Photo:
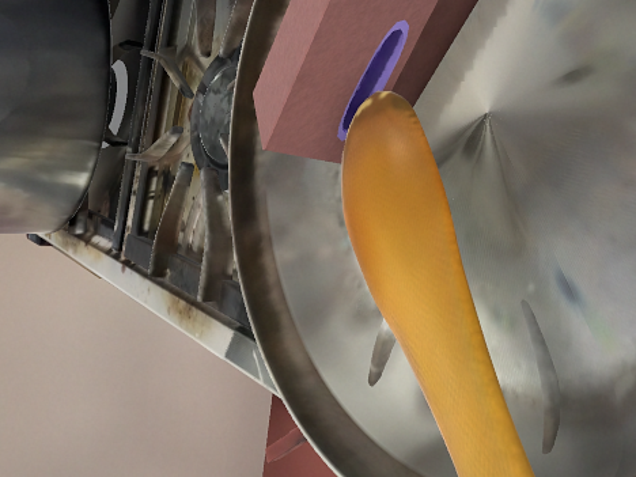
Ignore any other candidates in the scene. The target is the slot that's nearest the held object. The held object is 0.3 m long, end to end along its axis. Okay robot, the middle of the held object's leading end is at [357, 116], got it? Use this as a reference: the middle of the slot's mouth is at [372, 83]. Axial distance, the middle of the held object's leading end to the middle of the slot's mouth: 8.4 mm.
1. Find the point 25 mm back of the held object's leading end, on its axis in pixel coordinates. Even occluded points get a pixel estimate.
[377, 167]
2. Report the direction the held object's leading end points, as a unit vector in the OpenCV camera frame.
[-0.28, -0.56, 0.78]
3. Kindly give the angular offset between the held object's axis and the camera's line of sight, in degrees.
40
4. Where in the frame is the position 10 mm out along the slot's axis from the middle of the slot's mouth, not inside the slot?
[380, 100]
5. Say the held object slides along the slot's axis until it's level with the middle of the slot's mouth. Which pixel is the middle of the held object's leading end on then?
[351, 101]
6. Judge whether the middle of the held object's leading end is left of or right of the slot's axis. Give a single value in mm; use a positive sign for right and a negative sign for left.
-8
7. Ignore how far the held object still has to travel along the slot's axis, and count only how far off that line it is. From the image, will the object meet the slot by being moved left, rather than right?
No
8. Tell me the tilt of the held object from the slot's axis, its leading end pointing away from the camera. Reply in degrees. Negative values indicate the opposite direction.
-1
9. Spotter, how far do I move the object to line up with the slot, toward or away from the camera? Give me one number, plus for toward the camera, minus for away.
+4 mm
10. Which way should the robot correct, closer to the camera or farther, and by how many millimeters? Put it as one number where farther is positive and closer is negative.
-4 mm
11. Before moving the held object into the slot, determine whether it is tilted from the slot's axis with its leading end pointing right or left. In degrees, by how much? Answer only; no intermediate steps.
0°
